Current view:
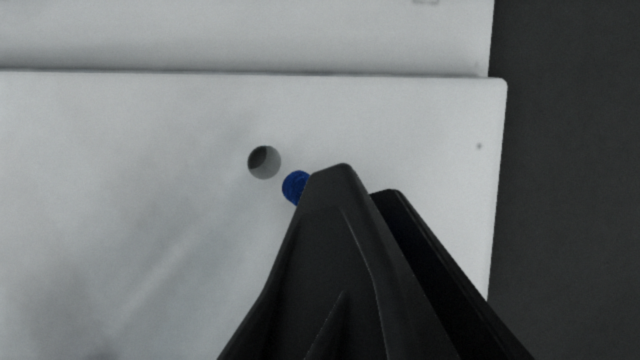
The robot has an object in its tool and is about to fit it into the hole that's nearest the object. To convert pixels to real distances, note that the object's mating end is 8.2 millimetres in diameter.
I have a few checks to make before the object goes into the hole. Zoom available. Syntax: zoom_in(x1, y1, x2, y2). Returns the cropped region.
zoom_in(210, 120, 330, 240)
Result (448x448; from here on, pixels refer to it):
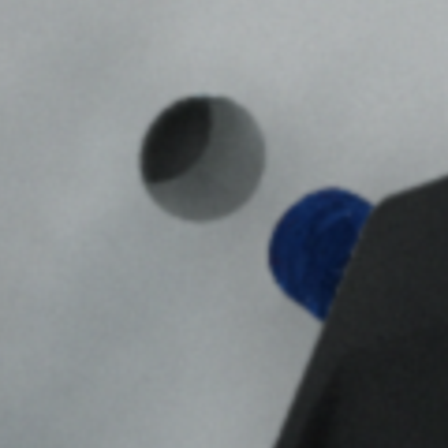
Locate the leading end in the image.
(321,244)
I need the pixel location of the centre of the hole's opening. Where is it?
(203,158)
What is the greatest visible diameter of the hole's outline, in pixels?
128 px
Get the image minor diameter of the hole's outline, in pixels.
120 px
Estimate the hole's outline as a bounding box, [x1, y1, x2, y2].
[142, 96, 264, 219]
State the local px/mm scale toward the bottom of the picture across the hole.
13.9
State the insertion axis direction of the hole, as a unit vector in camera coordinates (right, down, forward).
[-0.35, -0.21, 0.91]
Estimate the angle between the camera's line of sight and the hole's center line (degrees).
18.8 degrees
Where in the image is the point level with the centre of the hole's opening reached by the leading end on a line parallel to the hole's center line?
(257,200)
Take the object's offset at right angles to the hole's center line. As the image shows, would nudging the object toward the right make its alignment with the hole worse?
Yes
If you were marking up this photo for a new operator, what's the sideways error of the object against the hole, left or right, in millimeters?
Right, 3.9 mm
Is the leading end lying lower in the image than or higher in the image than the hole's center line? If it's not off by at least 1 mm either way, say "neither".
lower
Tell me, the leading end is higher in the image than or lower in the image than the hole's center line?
lower
